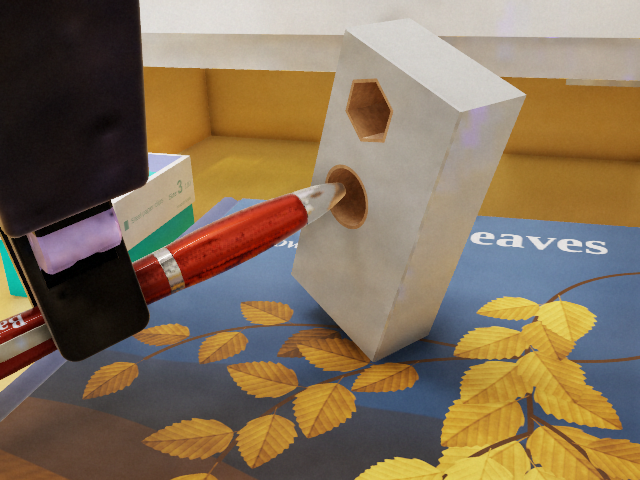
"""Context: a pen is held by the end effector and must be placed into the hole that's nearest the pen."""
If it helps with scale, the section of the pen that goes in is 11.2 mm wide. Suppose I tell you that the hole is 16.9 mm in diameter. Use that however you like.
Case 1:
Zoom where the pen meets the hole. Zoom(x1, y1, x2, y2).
zoom(210, 120, 390, 300)
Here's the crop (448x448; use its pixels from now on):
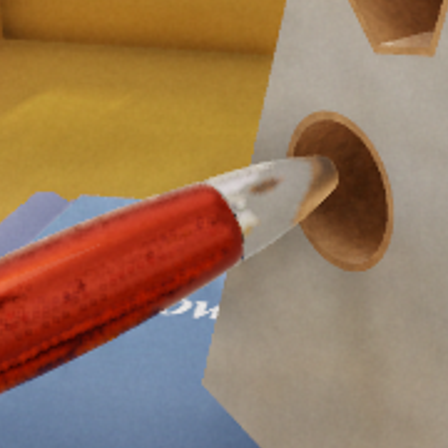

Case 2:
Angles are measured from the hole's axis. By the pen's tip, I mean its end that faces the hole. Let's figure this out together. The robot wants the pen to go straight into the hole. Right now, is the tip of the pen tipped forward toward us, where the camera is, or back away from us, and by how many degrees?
Forward toward us, 11 degrees.

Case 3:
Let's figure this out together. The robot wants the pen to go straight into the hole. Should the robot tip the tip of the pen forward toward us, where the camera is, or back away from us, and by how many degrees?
Back away from us, 11 degrees.
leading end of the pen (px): (330, 170)
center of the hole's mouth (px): (338, 192)
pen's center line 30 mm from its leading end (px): (103, 277)
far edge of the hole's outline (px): (296, 204)
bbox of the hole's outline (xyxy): [291, 119, 387, 262]
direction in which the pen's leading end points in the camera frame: [0.83, -0.41, 0.38]
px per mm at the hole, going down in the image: 8.8
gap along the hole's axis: 0.6 mm
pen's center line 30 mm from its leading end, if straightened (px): (111, 237)
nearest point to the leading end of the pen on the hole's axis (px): (334, 193)
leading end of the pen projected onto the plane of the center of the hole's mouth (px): (334, 169)
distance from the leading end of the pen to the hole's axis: 2.7 mm
